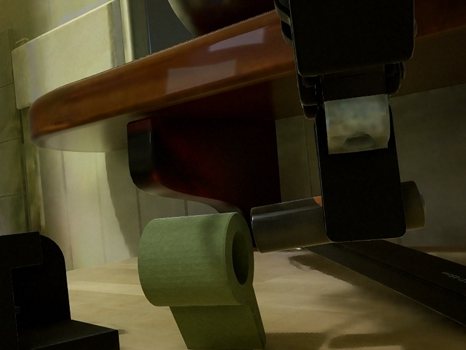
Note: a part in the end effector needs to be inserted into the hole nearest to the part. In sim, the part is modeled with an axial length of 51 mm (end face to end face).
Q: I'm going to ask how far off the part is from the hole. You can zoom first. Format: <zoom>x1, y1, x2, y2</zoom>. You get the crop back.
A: <zoom>190, 150, 380, 340</zoom>
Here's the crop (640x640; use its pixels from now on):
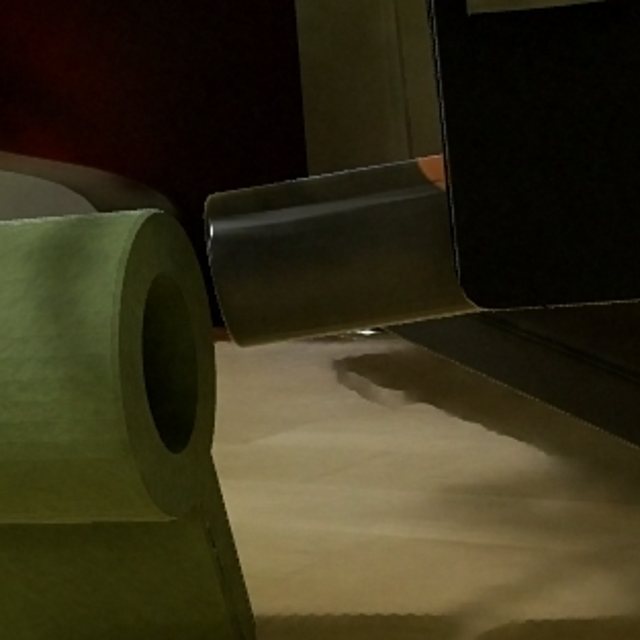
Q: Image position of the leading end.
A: (215, 273)
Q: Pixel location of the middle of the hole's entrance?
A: (171, 362)
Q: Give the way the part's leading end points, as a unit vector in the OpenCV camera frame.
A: [-0.96, 0.21, 0.17]
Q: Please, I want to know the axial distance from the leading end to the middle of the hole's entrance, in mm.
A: 5
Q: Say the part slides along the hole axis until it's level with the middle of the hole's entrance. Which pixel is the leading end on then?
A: (165, 277)
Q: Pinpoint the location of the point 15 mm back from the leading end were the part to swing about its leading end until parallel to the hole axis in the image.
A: (378, 262)
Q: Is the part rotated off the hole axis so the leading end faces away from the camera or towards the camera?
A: Towards
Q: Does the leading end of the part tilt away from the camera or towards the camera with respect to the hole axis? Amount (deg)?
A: 7.9° towards
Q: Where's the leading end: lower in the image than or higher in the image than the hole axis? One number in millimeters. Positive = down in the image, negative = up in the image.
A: -8
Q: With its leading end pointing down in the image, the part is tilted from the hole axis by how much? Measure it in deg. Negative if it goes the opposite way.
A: 7.5
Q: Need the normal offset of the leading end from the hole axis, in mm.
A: 8
